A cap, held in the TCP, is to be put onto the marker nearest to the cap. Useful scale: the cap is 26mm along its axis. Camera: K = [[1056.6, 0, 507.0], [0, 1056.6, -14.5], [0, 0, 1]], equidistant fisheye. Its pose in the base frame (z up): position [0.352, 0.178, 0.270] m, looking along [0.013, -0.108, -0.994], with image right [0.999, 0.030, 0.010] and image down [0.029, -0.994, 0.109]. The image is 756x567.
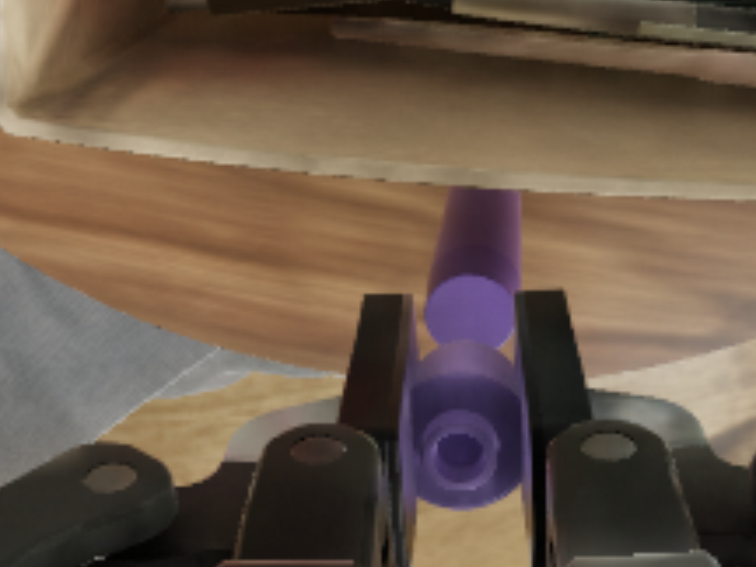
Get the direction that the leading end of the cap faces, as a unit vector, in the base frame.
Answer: [-0.01, -0.20, -0.98]
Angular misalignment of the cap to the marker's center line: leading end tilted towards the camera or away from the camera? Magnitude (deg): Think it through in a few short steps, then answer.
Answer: If it were straight, the cap would be seen about 28° from end-on
It's seen about 17° from end-on
Its back end leans 28 - 17 = 11° towards the camera, so its leading end points away from the camera
Answer: away, 11°
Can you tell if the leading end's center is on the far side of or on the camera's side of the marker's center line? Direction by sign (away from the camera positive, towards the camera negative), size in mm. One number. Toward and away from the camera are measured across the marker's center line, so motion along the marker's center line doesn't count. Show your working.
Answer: Leading end at (465,393), marker at (470,316)
Gap along the axis ≈ 31.8 mm
Pushed straight on, it lands at (470,304)
Its miss has a component of 12.8 px towards the camera
Scale that way ≈ 5.38 px/mm
Offset = 12.8 / 5.38 = 2.4 mm
Answer: -2.4
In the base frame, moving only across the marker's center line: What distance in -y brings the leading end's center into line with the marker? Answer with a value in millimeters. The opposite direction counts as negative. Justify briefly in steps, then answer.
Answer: Move right ≈ 0.1 mm, along [1.00, -0.03, 0.00]
Move away from the camera ≈ 2.4 mm, along [-0.03, -1.00, 0.00]
y: 0.1 × -0.03 + 2.4 × -1.0 = -2.4 mm
Answer: 2.4
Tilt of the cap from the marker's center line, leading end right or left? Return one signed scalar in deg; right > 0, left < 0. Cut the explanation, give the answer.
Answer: 0
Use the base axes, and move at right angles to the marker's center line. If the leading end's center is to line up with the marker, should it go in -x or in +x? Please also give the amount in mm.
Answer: 0.0 mm
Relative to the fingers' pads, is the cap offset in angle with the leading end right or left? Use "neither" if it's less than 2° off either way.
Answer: neither
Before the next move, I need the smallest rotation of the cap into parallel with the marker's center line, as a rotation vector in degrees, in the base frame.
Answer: [11, 0, 0]
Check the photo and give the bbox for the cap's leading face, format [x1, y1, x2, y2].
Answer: [409, 339, 522, 445]
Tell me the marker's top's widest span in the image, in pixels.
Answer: 93 px
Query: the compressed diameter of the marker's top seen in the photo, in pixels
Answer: 83 px
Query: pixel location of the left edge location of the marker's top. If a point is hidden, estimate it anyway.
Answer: (423,313)
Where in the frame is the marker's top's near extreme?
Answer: (472,273)
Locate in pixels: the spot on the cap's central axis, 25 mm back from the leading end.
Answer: (462,453)
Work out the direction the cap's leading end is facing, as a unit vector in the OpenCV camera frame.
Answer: [-0.02, 0.09, 1.00]
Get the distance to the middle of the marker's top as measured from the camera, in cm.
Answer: 18.0 cm
